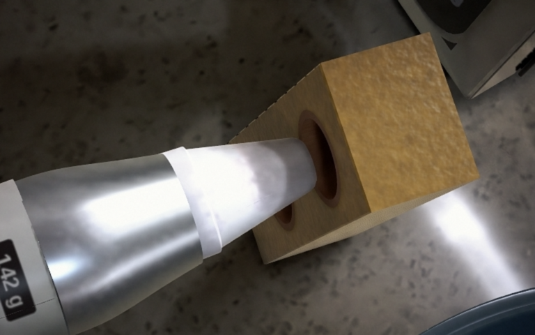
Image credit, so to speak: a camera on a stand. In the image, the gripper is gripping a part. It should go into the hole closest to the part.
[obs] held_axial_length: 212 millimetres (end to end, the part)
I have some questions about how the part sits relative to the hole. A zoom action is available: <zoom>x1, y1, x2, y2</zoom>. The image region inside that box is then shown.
<zoom>90, 0, 370, 280</zoom>
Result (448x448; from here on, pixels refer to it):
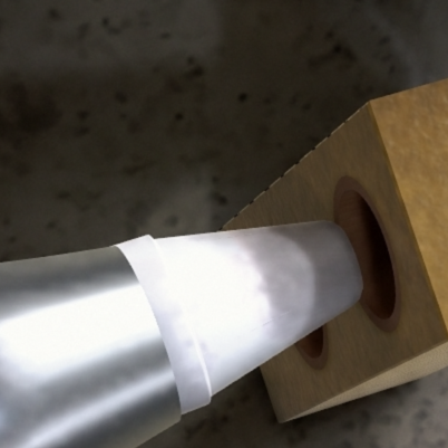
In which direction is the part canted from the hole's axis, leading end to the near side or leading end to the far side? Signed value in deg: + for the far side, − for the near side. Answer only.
-6
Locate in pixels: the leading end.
[351, 258]
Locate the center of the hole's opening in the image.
[366, 254]
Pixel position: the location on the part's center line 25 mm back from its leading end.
[238, 298]
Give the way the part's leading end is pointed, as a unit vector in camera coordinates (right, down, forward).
[0.93, -0.33, 0.20]
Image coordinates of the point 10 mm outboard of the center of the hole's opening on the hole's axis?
[322, 267]
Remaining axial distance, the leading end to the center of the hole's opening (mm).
3.2 mm
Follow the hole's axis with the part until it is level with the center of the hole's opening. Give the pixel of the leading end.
[365, 254]
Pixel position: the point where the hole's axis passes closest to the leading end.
[352, 258]
